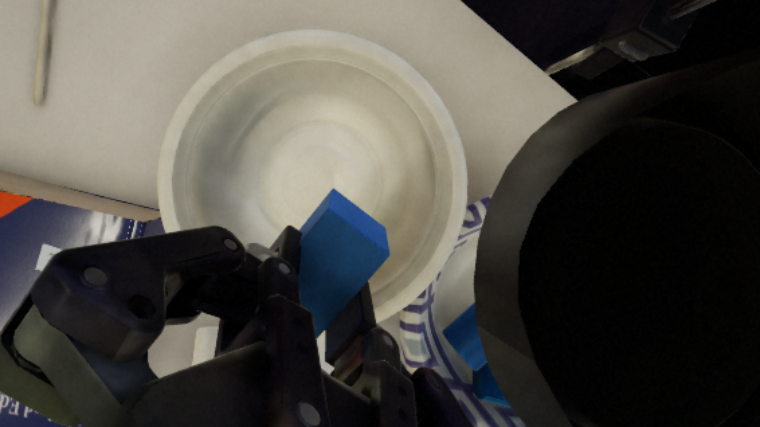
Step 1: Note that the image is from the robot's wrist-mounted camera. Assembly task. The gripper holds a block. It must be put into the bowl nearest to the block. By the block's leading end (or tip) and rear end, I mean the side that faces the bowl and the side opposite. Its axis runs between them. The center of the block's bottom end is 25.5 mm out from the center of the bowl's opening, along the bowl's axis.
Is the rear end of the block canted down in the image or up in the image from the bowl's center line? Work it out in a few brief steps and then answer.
Leading end at (318, 258)
20 mm back along its center line: (313, 277)
If it were straight, that would be at (315, 267)
The difference has a component of 11.1 px down in the image
At about 2.47 px/mm, that's 11.1 / 2.47 = 4.5 mm
Its rear end leans asin(4.5 / 20) = 13° that way, so its leading end points up in the image
So: down
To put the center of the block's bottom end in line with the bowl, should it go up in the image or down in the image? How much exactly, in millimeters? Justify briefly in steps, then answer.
Leading end at (318, 258), bowl at (312, 184)
Gap along the axis ≈ 25.5 mm
Pushed straight in, it lands at (320, 248)
Its miss has a component of 63.9 px down in the image
Scale that way ≈ 1.99 px/mm
Offset = 63.9 / 1.99 = 32.1 mm
So: 32.1 mm up
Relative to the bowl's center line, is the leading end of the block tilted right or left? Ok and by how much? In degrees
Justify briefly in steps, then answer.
Leading end at (318, 258)
20 mm back along its center line: (313, 277)
If it were straight, that would be at (315, 267)
The difference has a component of 2.1 px left
At about 2.49 px/mm, that's 2.1 / 2.49 = 0.8 mm
Its rear end leans asin(0.8 / 20) = 2° that way, so its leading end points right
So: 2 degrees right
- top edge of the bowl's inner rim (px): (312, 44)
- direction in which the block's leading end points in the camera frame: [0.03, -0.25, 0.97]
